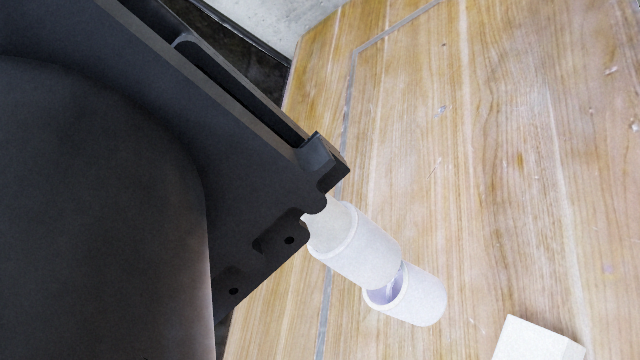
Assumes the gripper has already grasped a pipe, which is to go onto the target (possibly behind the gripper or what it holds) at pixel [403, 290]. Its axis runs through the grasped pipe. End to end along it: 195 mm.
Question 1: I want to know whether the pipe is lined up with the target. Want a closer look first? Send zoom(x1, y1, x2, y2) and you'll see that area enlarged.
zoom(270, 120, 490, 340)
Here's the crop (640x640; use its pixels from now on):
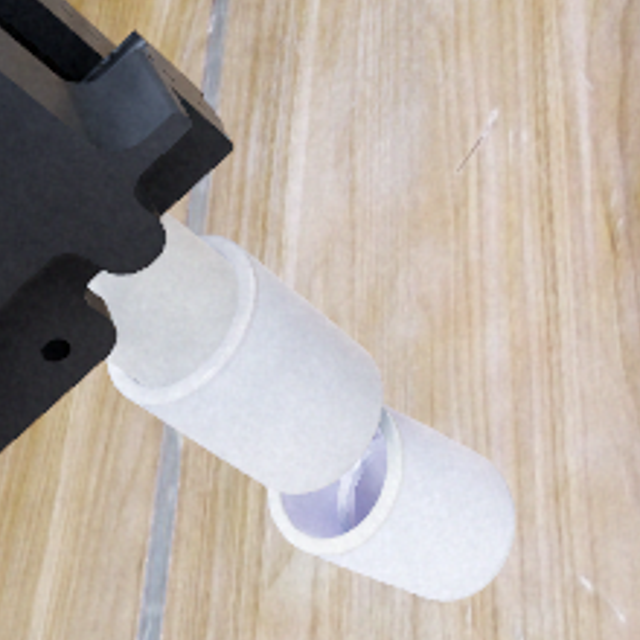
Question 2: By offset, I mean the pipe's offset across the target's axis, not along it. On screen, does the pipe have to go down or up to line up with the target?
Down
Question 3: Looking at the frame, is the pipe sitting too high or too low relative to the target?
Too high
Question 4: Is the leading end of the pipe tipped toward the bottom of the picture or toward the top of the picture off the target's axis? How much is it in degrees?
Down, 6.8 degrees
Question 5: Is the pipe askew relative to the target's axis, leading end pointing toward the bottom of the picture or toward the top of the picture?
Down
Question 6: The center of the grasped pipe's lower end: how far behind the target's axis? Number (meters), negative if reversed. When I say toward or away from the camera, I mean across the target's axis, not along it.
0.0017
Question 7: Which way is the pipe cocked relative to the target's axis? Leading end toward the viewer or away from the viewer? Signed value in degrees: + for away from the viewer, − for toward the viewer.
1.3
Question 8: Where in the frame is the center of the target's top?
[388, 496]
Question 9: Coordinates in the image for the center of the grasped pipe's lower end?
[311, 413]
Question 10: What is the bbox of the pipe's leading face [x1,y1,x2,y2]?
[243, 337, 385, 495]
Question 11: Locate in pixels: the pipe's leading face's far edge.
[255, 388]
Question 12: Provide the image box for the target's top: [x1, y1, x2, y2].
[336, 434, 444, 561]
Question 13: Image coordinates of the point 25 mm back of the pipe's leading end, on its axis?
[237, 359]
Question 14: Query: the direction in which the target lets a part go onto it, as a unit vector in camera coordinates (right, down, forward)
[0.70, 0.42, 0.57]
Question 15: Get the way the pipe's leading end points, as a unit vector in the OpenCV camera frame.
[0.64, 0.52, 0.57]
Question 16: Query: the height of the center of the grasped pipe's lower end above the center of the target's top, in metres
0.0299 m
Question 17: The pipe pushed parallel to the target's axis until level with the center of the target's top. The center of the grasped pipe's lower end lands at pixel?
[398, 456]
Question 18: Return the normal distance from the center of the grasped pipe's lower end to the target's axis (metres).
0.0086 m
